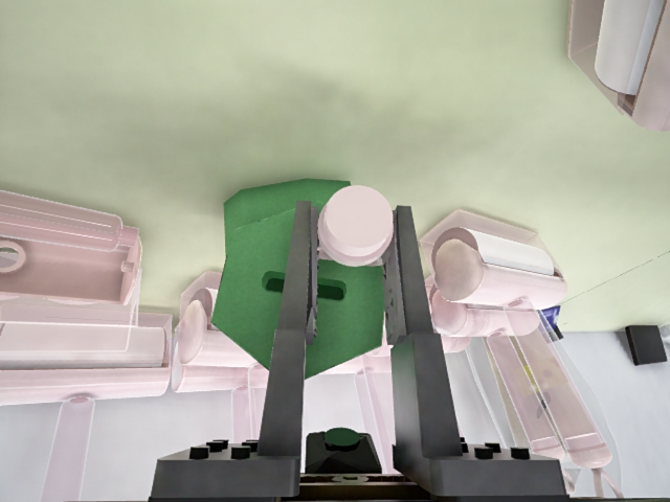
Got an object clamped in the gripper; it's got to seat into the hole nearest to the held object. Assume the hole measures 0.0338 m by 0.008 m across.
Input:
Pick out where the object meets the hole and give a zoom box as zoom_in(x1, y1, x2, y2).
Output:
zoom_in(240, 170, 500, 430)
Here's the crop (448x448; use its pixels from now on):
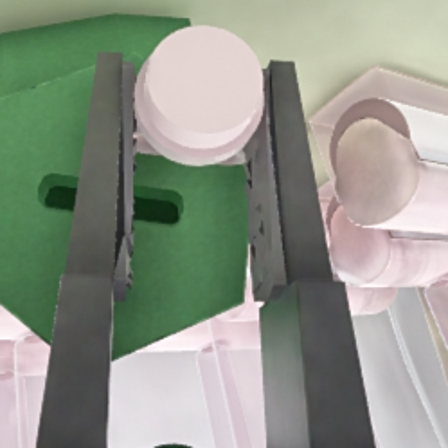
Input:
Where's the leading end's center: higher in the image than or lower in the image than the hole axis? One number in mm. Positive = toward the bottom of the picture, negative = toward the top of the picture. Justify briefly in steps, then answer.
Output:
Leading end at (180,152), hole at (111,198)
Gap along the axis ≈ 9.5 mm
Pushed straight in, it lands at (176,164)
Its miss has a component of 35.7 px toward the top of the picture
Scale that way ≈ 4.21 px/mm
Offset = 35.7 / 4.21 = 8.5 mm
Answer: -8.5
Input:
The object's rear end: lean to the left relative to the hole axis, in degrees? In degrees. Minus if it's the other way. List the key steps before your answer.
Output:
Leading end at (180,152)
30 mm back along its center line: (197,100)
If it were straight, that would be at (196,103)
The difference has a component of 1.5 px to the right
At about 5.76 px/mm, that's 1.5 / 5.76 = 0.3 mm
Its rear end leans asin(0.3 / 30) = 1° that way, so its leading end points to the left
Answer: -1
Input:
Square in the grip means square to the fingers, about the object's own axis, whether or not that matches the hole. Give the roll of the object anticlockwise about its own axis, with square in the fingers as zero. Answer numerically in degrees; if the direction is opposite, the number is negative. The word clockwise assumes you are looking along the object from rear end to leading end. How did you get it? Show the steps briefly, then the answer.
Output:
Across its leading end, its midline runs from (126,144) to (234,160)
Square in the fingers, that would run from (125,150) to (234,154)
So it's rolled about 7° clockwise
Answer: -7
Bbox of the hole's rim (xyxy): [37, 173, 184, 224]
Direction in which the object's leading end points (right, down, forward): [-0.07, 0.32, 0.94]
